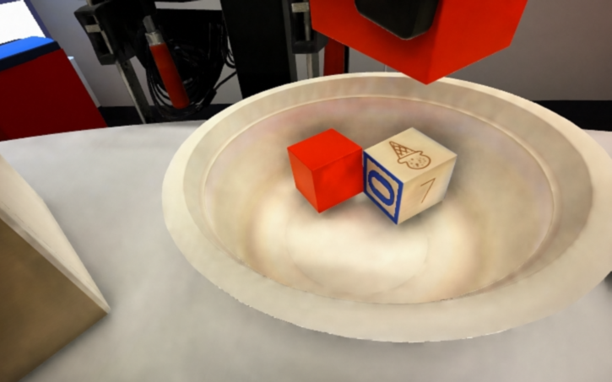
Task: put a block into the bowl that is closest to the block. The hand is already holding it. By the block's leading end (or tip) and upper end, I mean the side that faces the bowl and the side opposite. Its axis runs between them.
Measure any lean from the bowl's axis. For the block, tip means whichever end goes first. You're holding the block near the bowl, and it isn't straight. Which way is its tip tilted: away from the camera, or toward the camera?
away
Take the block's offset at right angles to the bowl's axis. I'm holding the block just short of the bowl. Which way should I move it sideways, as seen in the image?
Left.
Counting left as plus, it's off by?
-9.2 mm
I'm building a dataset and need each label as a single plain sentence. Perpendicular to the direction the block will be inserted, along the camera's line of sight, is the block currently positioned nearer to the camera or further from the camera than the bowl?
It is positioned further from the camera.
